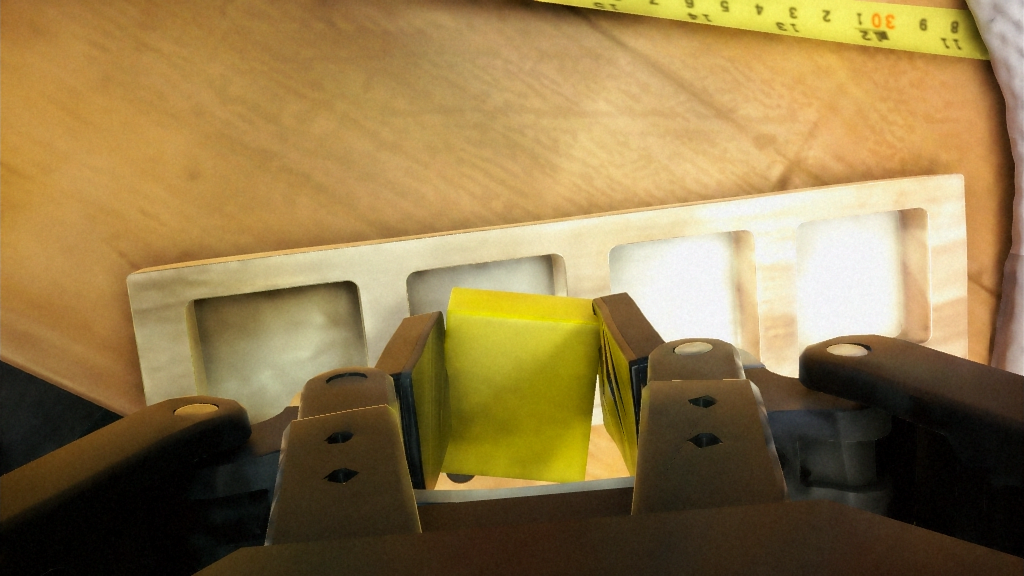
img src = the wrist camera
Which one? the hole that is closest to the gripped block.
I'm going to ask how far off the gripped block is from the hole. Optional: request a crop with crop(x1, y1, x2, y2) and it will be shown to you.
crop(300, 170, 660, 530)
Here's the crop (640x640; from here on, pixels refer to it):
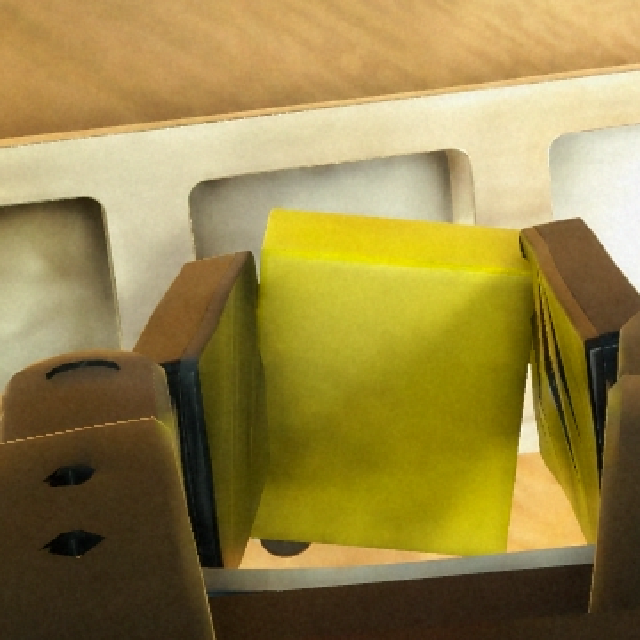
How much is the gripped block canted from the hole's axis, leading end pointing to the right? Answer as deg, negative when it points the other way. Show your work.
Leading end at (385, 354)
10 mm back along its center line: (386, 390)
If it were straight, that would be at (405, 377)
The difference has a component of 17.8 px to the left
At about 9.29 px/mm, that's 17.8 / 9.29 = 1.9 mm
Its back end leans asin(1.9 / 10) = 11° that way, so its leading end points to the right
Answer: +11
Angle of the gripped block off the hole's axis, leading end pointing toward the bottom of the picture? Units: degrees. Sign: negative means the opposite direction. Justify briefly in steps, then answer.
Leading end at (385, 354)
10 mm back along its center line: (386, 390)
If it were straight, that would be at (405, 377)
The difference has a component of 12.7 px toward the bottom of the picture
At about 9.22 px/mm, that's 12.7 / 9.22 = 1.4 mm
Its back end leans asin(1.4 / 10) = 8° that way, so its leading end points toward the top of the picture
Answer: -8
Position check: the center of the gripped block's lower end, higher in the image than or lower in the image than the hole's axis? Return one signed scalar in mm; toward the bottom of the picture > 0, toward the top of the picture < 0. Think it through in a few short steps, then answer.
Leading end at (385, 354), hole at (344, 299)
Gap along the axis ≈ 39.5 mm
Pushed straight in, it lands at (328, 285)
Its miss has a component of 14.3 px toward the top of the picture
Scale that way ≈ 7.11 px/mm
Offset = 14.3 / 7.11 = 2.0 mm
Answer: -2.0
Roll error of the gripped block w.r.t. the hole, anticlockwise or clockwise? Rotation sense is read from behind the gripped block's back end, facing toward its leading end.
clockwise
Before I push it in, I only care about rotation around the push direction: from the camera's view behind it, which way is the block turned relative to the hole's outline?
Clockwise
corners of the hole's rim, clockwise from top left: (184, 182), (467, 144), (493, 409), (220, 454)
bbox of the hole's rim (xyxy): [184, 144, 493, 454]
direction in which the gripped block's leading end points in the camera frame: [0.00, -0.28, 0.96]
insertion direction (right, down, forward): [-0.20, -0.14, 0.97]
